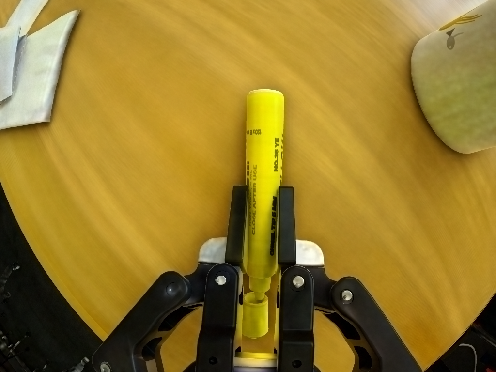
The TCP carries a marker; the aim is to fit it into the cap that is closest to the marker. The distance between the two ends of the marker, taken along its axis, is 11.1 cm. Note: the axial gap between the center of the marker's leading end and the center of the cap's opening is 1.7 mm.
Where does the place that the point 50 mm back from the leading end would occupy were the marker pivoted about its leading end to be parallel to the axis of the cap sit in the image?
[262, 215]
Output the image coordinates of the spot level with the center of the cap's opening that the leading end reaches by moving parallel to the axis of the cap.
[258, 302]
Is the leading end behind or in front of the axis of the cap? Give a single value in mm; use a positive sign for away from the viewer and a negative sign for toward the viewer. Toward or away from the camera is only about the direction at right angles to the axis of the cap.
-5.2
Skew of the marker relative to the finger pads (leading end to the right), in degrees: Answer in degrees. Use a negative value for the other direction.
-1
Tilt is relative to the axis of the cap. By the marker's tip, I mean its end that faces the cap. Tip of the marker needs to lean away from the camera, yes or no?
No
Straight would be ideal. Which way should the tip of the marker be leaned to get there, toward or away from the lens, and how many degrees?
Toward the lens, 3°
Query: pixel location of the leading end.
[258, 300]
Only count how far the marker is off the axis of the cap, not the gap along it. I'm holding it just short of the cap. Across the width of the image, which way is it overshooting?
To the right.
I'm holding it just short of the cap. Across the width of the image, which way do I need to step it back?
To the left.
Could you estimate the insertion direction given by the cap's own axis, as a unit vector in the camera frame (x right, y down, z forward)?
[-0.02, 1.00, 0.06]
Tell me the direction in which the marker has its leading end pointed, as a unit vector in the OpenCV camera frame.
[-0.02, 0.99, 0.11]
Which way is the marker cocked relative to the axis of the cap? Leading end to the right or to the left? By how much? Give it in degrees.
0 deg
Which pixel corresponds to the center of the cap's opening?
[255, 298]
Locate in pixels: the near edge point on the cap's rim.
[254, 303]
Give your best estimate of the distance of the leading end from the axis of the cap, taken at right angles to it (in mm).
5.7 mm
